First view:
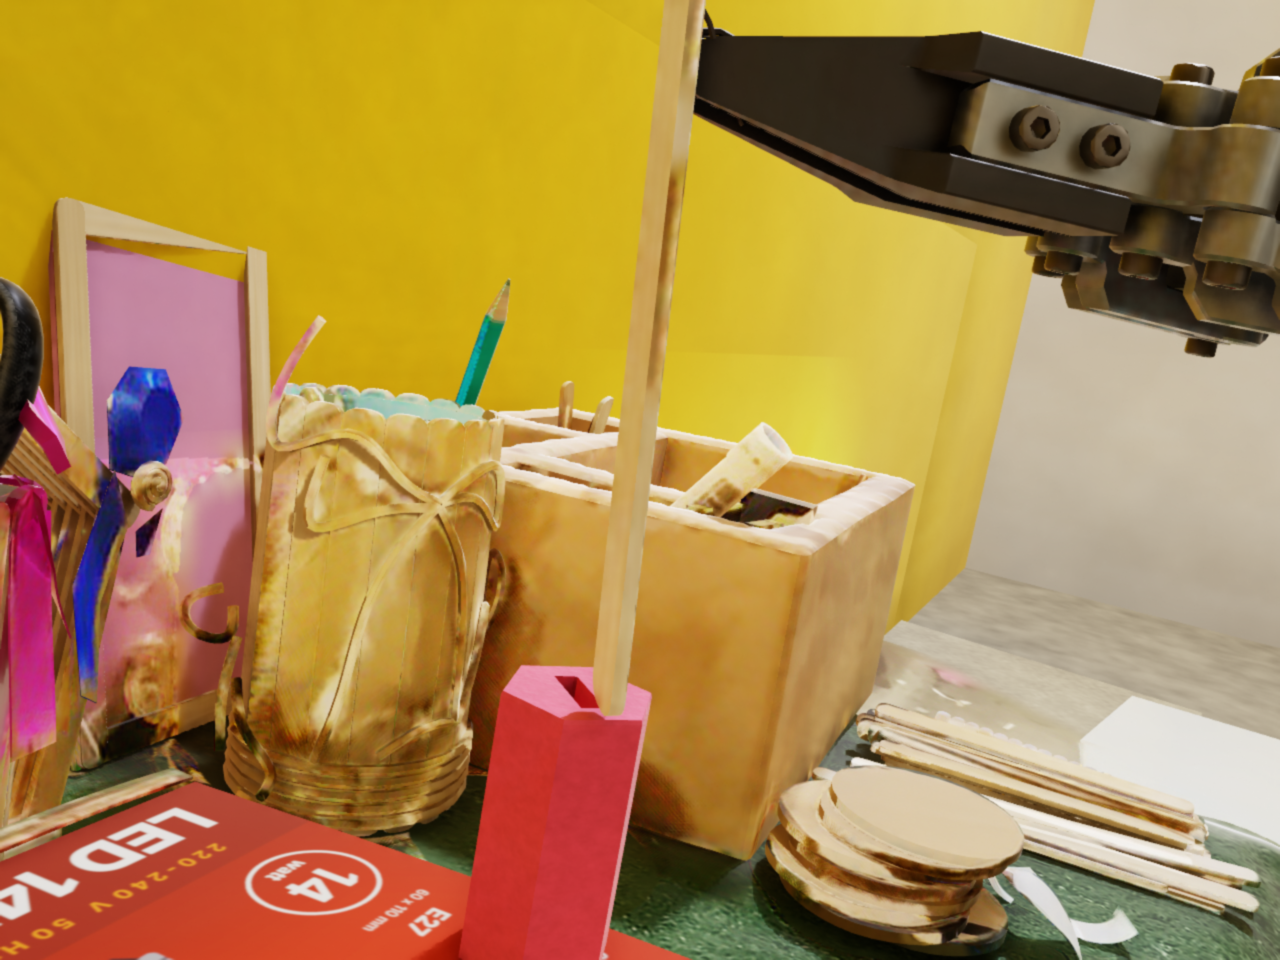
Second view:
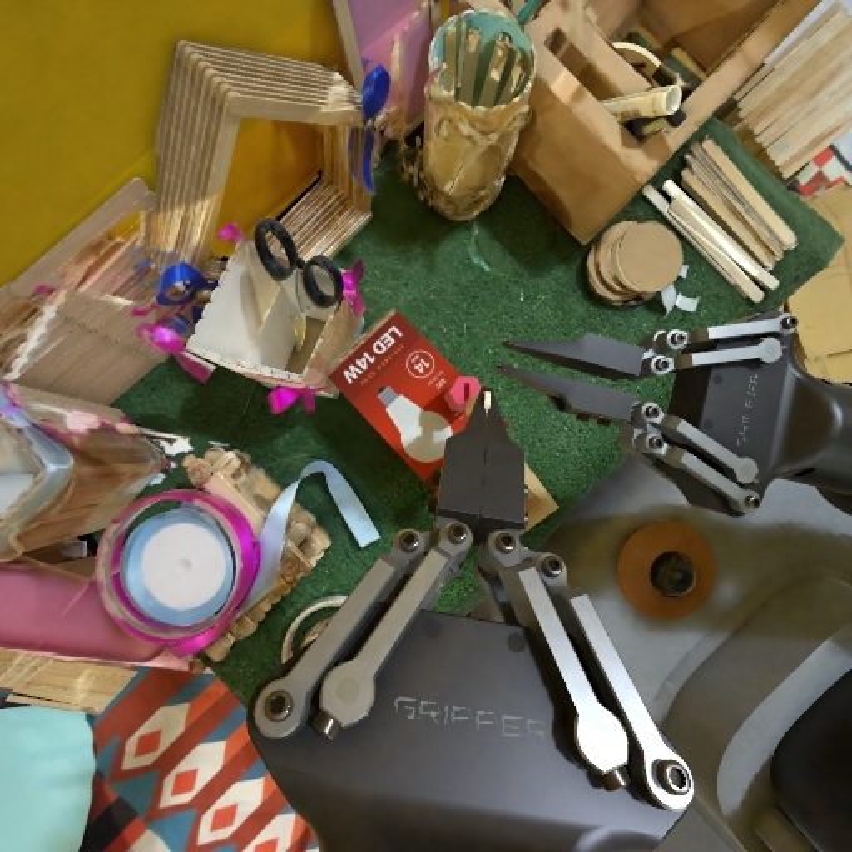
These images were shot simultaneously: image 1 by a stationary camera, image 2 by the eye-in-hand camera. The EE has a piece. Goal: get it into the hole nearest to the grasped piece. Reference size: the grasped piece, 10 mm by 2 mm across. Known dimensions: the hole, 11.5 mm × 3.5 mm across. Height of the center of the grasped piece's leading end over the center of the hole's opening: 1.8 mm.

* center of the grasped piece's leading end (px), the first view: [606, 708]
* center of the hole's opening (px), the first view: [579, 691]
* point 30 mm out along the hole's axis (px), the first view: [615, 483]
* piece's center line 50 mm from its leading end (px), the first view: [648, 331]
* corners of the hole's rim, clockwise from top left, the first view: [554, 675], [577, 676], [605, 708], [581, 708]
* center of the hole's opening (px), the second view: [466, 392]
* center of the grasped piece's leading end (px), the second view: [467, 407]
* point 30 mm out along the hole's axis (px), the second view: [474, 387]
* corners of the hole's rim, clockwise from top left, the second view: [464, 383], [469, 383], [469, 400], [464, 401]
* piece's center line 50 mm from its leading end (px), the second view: [473, 406]
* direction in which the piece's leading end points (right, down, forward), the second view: [0.04, -0.04, 1.00]
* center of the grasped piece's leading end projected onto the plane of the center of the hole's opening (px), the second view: [467, 407]
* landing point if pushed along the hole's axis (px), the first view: [604, 720]

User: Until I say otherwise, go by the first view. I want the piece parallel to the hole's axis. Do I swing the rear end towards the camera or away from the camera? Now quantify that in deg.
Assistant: away, 5°

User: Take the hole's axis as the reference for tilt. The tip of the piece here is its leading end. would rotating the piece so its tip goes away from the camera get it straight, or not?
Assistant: no

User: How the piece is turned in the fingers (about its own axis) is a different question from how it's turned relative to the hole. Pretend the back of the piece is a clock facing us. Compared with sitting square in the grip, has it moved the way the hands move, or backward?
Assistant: It has moved backward, 3°.

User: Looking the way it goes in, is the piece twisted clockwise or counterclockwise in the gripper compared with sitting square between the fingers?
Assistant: It's twisted counterclockwise in the gripper.

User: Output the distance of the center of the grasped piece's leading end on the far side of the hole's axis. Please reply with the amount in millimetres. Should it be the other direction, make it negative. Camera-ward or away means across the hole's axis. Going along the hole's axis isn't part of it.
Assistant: -9.0

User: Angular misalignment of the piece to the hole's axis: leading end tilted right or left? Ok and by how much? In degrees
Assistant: right, 4°

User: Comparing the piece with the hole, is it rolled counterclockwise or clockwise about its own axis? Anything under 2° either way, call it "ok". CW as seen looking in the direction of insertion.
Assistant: clockwise
